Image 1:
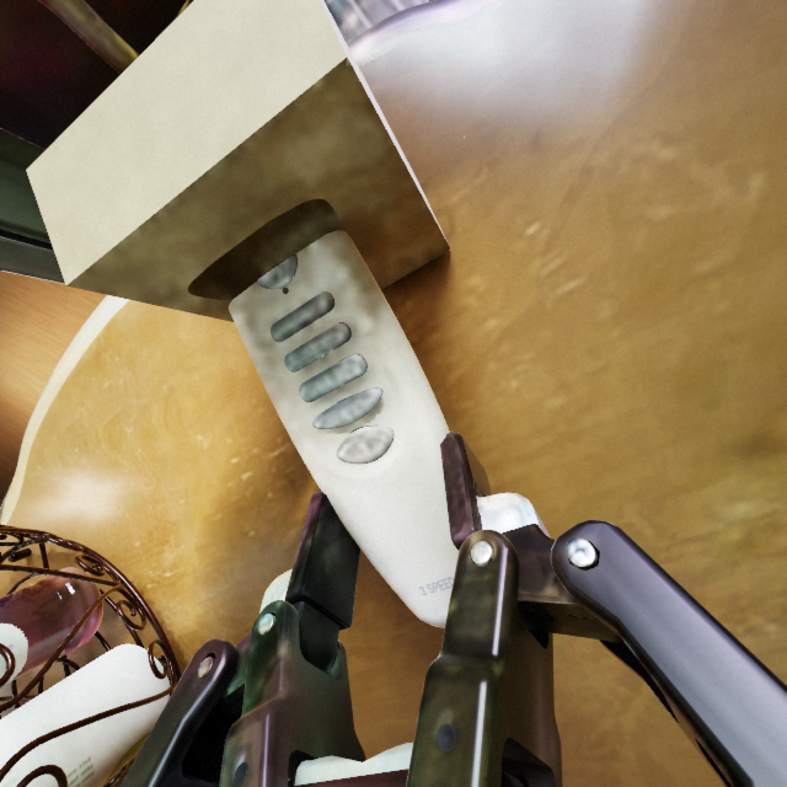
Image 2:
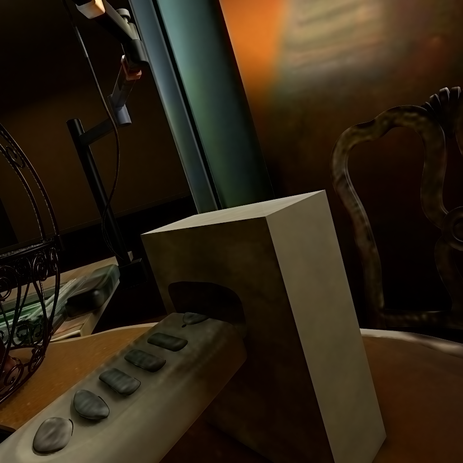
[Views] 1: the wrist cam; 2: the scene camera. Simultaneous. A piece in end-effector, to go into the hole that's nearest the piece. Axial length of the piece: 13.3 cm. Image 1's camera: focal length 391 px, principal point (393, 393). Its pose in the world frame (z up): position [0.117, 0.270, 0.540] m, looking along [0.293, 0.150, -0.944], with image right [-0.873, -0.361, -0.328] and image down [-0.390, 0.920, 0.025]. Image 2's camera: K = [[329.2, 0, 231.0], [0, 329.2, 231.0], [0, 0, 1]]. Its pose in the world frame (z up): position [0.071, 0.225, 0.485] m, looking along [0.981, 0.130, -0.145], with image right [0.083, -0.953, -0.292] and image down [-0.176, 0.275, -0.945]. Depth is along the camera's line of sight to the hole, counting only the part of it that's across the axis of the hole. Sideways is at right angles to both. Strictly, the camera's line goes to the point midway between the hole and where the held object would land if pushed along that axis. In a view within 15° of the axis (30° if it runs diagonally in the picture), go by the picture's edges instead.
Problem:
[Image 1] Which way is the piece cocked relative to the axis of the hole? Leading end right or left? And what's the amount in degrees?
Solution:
Left, 5°
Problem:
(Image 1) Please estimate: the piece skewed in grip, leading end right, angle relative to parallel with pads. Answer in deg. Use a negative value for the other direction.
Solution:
-1
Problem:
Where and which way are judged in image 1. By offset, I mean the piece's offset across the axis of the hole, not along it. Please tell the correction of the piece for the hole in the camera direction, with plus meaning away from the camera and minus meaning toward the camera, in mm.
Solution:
-9 mm
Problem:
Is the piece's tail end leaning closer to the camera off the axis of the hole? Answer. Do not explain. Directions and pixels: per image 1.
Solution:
No
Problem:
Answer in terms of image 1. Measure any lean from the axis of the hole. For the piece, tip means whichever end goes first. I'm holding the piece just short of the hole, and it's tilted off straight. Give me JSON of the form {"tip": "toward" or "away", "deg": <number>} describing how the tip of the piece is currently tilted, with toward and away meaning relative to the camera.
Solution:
{"tip": "toward", "deg": 7}
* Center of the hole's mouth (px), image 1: (267, 257)
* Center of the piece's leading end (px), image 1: (289, 271)
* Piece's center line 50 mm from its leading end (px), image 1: (358, 403)
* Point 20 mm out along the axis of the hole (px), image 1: (291, 314)
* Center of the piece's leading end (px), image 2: (208, 332)
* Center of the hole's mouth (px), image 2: (203, 309)
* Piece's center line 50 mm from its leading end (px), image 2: (106, 427)
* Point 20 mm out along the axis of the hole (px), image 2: (165, 332)
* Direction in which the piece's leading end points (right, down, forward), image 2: [0.64, -0.45, 0.63]
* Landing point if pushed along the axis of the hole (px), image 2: (211, 330)
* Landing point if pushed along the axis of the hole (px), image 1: (287, 266)
